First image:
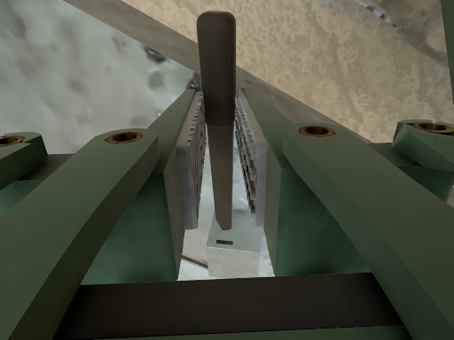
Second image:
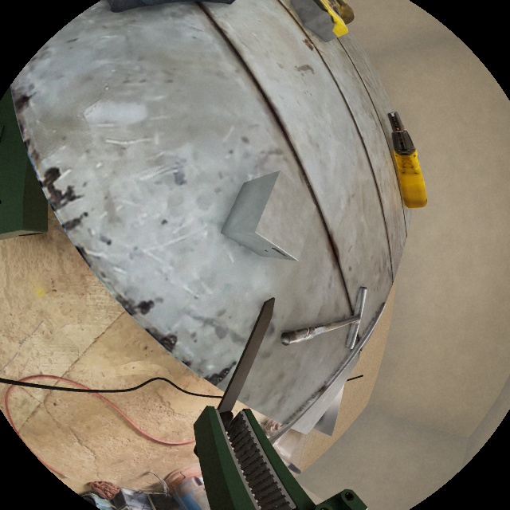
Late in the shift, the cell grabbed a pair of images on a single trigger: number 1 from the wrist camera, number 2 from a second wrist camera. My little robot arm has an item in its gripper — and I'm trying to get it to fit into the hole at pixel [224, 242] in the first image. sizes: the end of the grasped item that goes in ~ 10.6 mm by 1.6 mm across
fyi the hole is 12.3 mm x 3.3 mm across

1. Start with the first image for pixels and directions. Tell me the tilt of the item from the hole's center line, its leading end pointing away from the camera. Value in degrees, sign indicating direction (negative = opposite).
-1

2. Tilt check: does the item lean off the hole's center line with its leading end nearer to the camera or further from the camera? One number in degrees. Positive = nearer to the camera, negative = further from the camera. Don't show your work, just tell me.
1

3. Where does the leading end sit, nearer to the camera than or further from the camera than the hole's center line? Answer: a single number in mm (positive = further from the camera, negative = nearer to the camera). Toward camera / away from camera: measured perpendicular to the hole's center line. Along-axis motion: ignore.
-10.0

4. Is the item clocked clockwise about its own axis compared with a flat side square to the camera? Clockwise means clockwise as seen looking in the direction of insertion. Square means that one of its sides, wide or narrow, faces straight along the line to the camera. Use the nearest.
yes

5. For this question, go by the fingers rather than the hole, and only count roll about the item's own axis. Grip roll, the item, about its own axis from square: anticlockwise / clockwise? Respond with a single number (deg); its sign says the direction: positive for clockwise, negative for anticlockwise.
21

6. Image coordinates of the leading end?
x=223, y=230

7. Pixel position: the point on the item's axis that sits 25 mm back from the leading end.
x=222, y=202

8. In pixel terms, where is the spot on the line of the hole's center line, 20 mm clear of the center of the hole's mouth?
x=223, y=224

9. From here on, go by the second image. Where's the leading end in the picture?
x=273, y=297

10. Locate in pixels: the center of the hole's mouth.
x=279, y=252

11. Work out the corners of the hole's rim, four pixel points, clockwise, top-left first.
x=271, y=247, x=275, y=248, x=287, y=256, x=284, y=256

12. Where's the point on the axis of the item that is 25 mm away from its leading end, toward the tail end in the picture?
x=256, y=339

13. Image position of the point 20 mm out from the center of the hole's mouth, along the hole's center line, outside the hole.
x=268, y=283

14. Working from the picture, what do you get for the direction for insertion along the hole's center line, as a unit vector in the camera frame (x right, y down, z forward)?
[0.36, -0.91, 0.19]

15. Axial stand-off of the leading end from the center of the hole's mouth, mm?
27.0 mm

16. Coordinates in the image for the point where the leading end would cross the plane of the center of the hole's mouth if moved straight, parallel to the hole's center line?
x=289, y=252

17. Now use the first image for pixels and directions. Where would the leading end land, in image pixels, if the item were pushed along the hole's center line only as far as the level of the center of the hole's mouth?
x=224, y=254

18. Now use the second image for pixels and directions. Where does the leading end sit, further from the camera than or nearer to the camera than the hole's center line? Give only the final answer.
nearer

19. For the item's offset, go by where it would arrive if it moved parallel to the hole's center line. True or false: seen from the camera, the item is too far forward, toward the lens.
True
